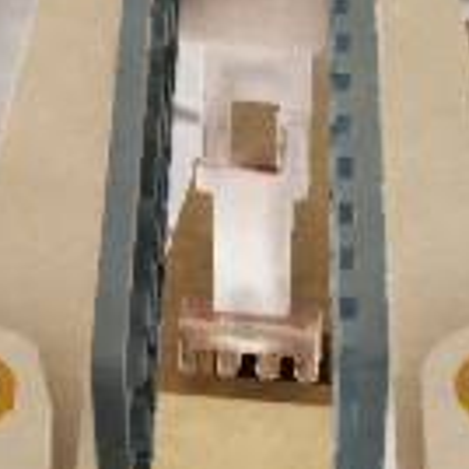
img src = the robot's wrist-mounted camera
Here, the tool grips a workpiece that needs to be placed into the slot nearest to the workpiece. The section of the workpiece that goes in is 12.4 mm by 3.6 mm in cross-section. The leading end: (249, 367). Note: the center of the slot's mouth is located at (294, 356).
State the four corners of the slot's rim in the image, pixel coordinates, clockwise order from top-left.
(213, 324), (385, 339), (376, 388), (200, 373)
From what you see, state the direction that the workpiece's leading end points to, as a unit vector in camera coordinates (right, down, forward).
[-0.08, 0.86, 0.51]
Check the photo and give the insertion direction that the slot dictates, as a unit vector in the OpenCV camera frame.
[-0.07, 0.86, 0.51]
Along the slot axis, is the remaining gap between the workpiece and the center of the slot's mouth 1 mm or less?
Yes
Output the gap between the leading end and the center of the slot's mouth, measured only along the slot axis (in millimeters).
0.6
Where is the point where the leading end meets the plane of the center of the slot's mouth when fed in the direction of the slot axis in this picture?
(249, 372)
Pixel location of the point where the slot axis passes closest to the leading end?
(294, 351)
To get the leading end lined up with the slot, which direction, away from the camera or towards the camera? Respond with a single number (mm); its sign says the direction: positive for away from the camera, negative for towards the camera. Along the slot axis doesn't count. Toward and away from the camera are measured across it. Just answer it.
2.4
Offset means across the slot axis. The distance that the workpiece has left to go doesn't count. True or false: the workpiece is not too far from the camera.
True
